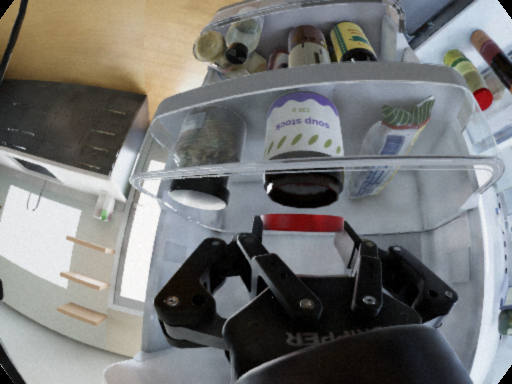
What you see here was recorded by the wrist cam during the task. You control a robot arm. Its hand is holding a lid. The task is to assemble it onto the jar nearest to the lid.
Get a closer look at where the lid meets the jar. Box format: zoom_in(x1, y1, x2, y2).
zoom_in(220, 140, 370, 290)
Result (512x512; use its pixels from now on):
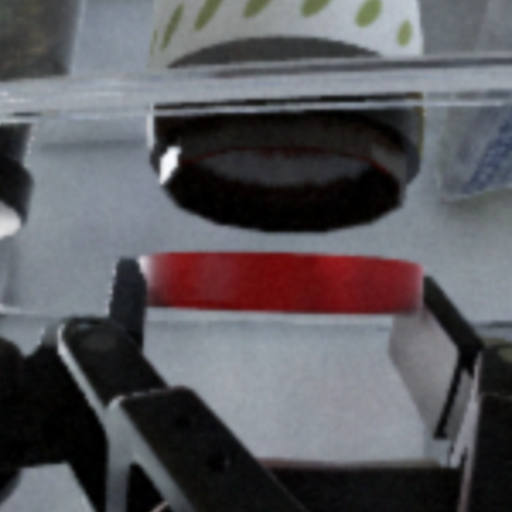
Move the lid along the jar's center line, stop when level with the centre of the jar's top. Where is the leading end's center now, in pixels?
(284, 198)
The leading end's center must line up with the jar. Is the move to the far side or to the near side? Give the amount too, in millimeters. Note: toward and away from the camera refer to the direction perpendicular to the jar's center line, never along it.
Hard to tell from this view: somewhere between 5.0 mm to the near side and 5.0 mm to the far side. A closer look or another angle would help.
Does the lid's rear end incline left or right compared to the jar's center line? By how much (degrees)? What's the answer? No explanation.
1° right
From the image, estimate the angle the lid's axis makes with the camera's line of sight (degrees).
86
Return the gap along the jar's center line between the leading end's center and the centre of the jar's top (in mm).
15.8
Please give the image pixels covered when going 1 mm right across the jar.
4.3
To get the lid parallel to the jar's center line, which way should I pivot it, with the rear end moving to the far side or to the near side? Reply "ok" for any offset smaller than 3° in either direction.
Near side
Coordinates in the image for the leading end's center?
(281, 264)
